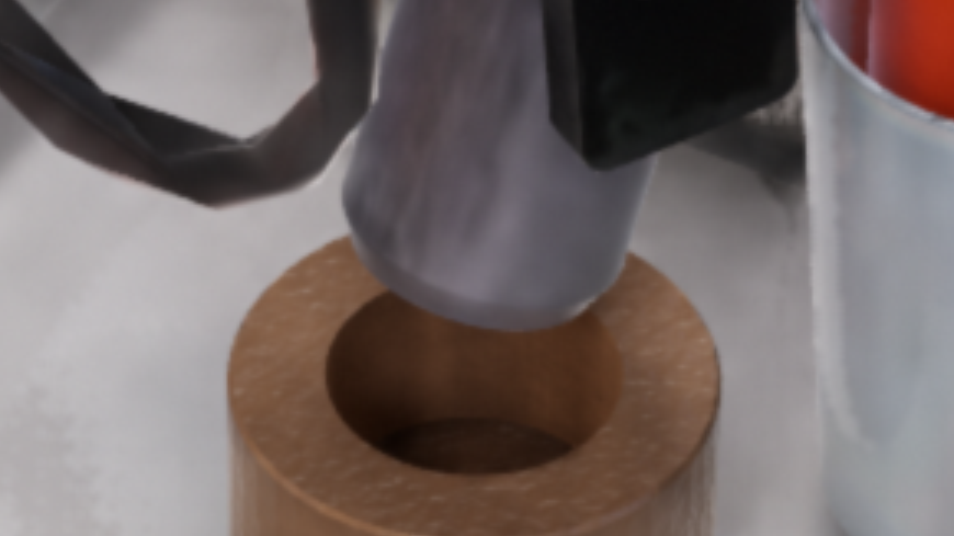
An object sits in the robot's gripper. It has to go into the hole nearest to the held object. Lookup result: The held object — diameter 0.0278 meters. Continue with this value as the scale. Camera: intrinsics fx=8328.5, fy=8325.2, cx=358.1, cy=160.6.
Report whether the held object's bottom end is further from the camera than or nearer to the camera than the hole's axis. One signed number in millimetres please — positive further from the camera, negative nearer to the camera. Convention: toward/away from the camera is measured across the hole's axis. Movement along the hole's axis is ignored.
4
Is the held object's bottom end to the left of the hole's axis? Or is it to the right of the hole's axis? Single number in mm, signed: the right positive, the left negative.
0
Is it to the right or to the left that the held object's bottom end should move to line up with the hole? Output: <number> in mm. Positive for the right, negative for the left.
0
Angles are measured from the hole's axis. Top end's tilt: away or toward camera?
away
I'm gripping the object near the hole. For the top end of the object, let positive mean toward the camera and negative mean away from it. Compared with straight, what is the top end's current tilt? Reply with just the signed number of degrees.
-10
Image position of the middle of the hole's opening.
[474, 372]
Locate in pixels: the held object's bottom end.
[471, 259]
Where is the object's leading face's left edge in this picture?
[344, 230]
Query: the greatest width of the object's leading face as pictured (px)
261
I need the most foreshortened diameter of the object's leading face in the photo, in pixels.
133
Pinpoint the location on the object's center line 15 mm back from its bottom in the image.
[512, 129]
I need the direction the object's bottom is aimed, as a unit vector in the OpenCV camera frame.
[-0.25, 0.83, 0.50]
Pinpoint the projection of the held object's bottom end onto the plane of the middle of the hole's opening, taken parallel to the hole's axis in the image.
[470, 341]
